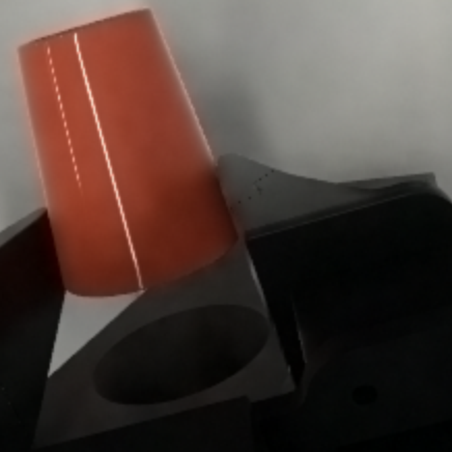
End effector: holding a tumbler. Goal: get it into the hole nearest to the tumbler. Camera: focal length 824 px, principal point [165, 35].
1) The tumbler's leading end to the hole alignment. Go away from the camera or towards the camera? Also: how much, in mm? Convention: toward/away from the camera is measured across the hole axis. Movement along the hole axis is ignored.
2 mm away

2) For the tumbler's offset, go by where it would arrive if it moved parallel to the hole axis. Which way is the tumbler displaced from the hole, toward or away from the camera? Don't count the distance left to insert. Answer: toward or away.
toward

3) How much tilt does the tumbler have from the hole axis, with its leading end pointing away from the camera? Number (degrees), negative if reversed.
-1
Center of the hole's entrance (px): [180, 350]
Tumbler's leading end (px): [152, 255]
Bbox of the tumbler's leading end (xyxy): [64, 218, 241, 298]
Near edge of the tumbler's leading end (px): [162, 285]
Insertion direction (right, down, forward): [0.29, 0.95, 0.08]
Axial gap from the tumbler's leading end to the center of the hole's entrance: 24 mm
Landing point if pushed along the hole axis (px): [183, 353]
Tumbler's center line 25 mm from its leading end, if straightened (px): [119, 148]
